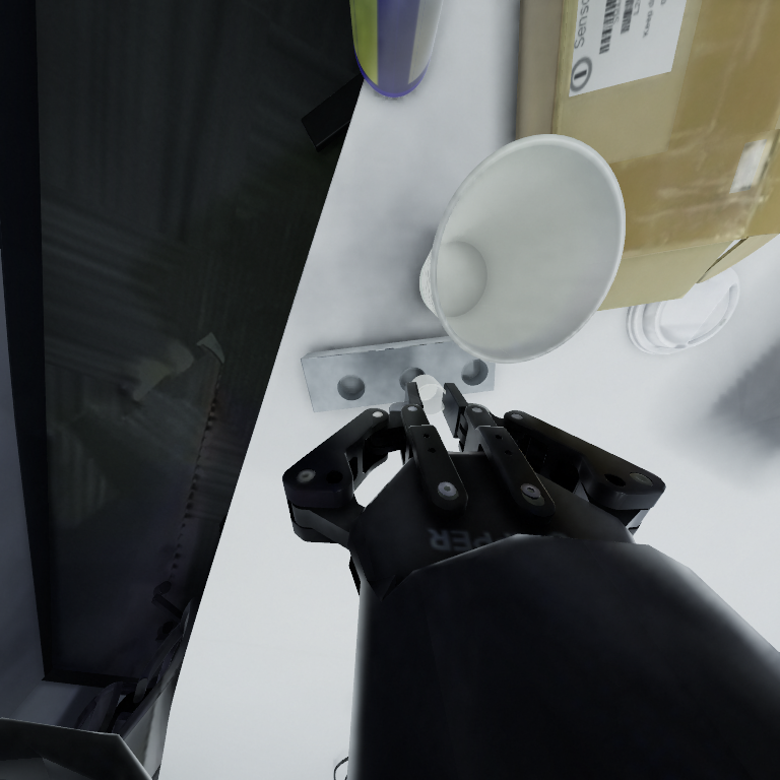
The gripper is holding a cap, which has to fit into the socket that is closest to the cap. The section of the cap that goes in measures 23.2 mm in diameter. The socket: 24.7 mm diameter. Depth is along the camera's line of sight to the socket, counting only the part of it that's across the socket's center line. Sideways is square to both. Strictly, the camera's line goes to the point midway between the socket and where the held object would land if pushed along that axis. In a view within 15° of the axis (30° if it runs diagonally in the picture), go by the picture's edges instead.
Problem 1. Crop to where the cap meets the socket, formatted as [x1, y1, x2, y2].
[380, 330, 490, 440]
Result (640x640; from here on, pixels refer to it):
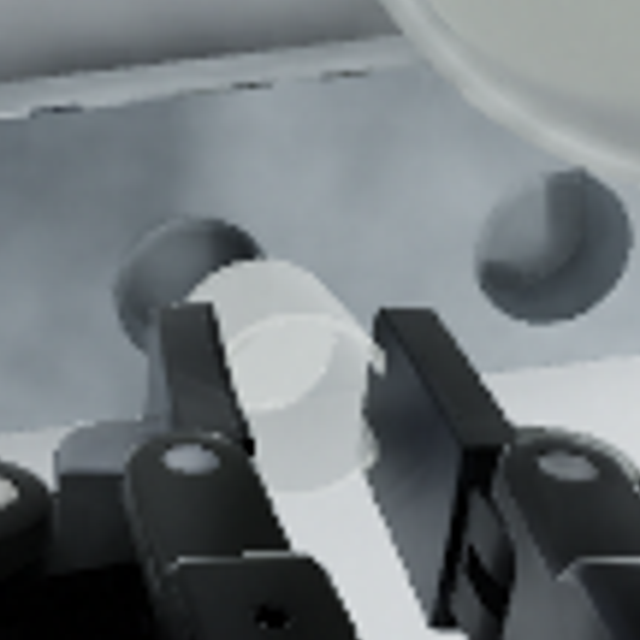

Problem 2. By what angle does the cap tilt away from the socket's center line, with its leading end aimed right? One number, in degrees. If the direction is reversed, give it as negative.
0

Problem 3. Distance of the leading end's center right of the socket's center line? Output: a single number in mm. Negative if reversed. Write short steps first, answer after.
Leading end at [257, 337], socket at [194, 293]
Gap along the axis ≈ 26.4 mm
Pushed straight in, it lands at [225, 277]
Its miss has a component of 35.7 px right
Scale that way ≈ 6.51 px/mm
Offset = 35.7 / 6.51 = 5.5 mm
Final answer: +5.5

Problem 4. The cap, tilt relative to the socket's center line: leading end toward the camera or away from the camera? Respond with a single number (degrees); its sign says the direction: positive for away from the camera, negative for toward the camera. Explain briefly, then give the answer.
If it were straight, the cap would be seen about 23° from end-on
It's seen about 19° from end-on
Its back end leans 23 - 19 = 4° toward the camera, so its leading end points away from the camera
Final answer: +4
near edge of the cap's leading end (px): [223, 265]
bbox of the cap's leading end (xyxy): [175, 257, 340, 414]
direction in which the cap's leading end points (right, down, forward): [-0.02, -0.30, 0.95]
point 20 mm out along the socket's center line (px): [214, 339]
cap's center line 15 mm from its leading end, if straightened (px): [279, 379]
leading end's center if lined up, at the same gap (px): [222, 356]
